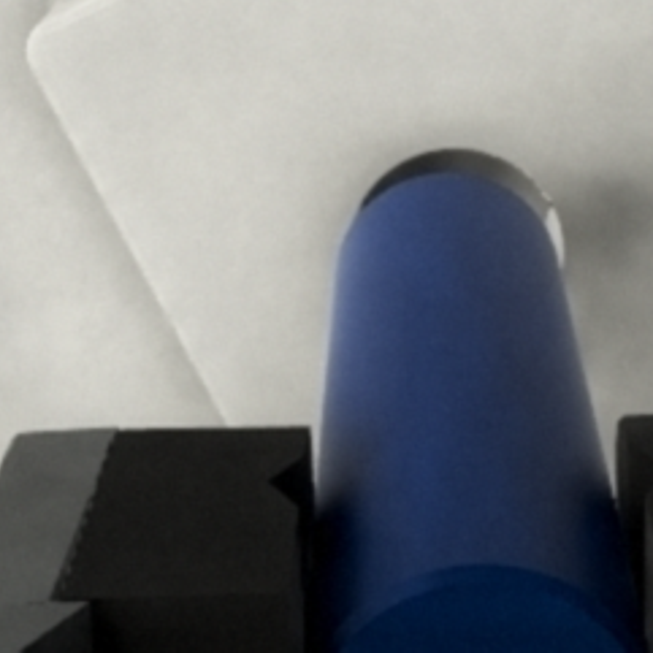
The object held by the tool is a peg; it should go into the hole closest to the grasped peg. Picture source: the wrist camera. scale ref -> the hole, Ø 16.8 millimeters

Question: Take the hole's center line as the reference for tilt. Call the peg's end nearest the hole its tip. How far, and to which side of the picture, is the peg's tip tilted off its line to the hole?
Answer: 2.1° to the left
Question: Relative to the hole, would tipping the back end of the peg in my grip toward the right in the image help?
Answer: No
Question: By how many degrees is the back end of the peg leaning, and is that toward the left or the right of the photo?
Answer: 2.1°, toward the right.
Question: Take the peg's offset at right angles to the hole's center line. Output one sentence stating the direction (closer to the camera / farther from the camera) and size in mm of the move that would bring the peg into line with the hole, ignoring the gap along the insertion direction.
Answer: Move it 3.8 mm farther from the camera.
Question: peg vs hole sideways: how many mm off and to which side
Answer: 0.7 mm, left
